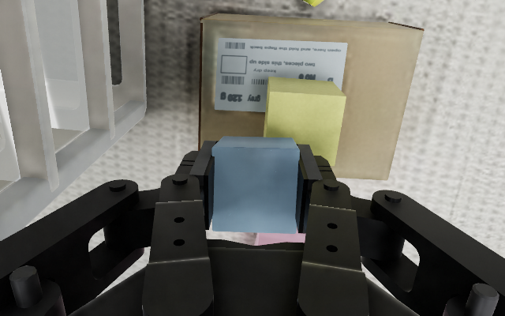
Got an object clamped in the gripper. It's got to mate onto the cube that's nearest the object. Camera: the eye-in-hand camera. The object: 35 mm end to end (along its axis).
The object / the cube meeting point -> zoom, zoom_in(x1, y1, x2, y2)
zoom_in(110, 0, 420, 310)
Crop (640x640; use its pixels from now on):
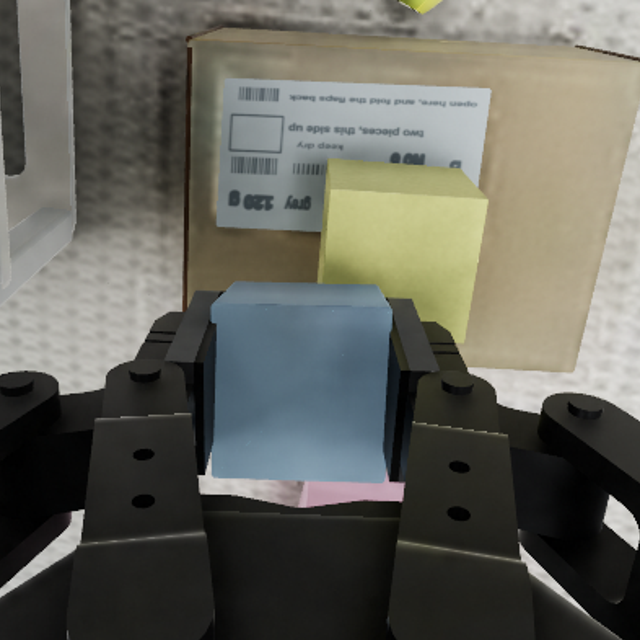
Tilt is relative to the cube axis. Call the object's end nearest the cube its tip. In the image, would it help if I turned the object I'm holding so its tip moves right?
Yes
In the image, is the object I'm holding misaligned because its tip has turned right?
No
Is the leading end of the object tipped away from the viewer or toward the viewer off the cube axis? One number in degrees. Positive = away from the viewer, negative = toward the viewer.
13.4
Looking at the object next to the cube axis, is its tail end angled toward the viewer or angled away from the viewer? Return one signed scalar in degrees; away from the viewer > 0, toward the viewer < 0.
-13.4
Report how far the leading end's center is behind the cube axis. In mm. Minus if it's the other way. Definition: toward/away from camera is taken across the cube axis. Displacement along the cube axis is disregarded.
18
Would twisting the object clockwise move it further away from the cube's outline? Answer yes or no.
No
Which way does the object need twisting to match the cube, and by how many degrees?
Clockwise, 3.1°
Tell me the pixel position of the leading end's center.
(304, 355)
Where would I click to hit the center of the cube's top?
(399, 269)
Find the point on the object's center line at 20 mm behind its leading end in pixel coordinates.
(301, 375)
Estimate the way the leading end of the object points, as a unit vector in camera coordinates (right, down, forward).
[0.04, -0.17, 0.98]
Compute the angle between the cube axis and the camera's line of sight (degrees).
19.8
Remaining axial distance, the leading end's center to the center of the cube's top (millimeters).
5 mm
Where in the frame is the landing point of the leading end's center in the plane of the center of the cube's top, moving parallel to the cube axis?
(304, 345)
